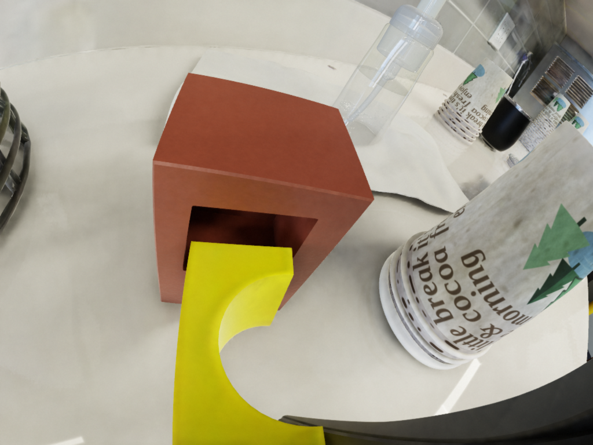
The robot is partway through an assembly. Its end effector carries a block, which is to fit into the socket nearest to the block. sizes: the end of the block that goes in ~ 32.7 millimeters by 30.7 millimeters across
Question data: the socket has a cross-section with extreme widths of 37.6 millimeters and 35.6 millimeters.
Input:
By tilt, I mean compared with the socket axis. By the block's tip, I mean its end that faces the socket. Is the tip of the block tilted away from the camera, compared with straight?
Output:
Yes
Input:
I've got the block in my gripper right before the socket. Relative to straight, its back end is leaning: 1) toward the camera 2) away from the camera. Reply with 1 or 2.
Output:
1
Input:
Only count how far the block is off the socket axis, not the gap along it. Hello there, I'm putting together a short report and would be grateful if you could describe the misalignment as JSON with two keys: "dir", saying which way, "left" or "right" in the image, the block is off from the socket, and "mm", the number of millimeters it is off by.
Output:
{"dir": "left", "mm": 3}
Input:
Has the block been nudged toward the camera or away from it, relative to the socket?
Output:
Away from it
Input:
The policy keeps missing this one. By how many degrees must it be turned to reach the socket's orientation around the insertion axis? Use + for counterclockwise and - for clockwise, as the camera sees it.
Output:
-2°
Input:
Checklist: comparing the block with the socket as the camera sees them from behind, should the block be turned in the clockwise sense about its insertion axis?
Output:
Yes
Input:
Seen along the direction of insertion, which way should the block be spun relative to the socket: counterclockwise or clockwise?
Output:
It should be spun clockwise.
